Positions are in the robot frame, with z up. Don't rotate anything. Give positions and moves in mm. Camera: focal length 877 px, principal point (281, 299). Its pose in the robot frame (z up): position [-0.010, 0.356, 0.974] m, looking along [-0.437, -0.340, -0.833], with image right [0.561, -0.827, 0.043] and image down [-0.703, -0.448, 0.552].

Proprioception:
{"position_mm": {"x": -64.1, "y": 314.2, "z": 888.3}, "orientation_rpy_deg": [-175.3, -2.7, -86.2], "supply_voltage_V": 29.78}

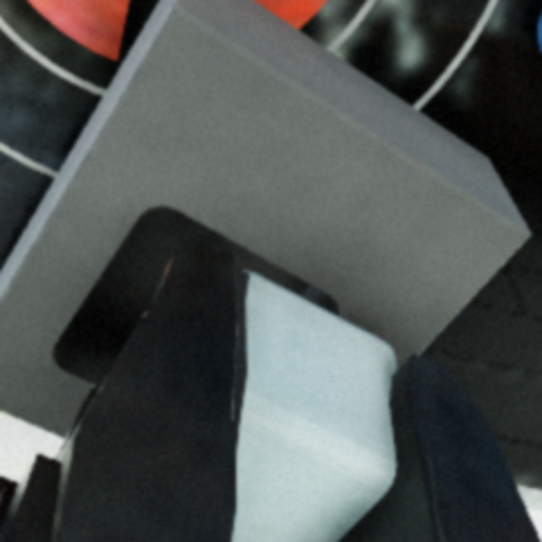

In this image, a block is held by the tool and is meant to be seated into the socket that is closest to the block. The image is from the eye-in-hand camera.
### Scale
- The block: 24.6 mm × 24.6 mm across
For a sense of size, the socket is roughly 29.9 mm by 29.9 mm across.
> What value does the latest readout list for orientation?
[-175.3, -2.7, -86.2]
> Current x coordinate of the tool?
-64.1 mm
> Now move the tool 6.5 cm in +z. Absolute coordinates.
{"x": -64.1, "y": 314.2, "z": 953.3}
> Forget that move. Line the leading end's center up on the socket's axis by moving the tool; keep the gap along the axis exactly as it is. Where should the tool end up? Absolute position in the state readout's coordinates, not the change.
{"x": -68.4, "y": 323.7, "z": 888.3}
